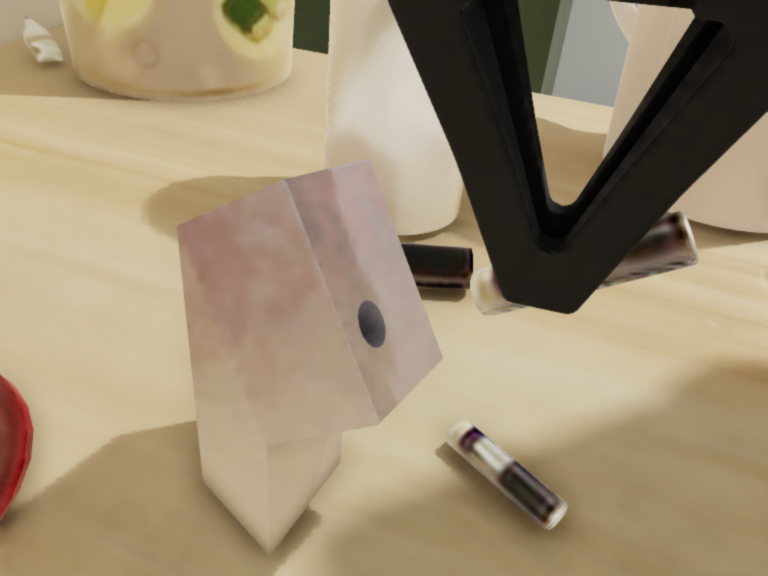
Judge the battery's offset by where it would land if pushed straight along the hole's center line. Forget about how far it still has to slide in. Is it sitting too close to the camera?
No
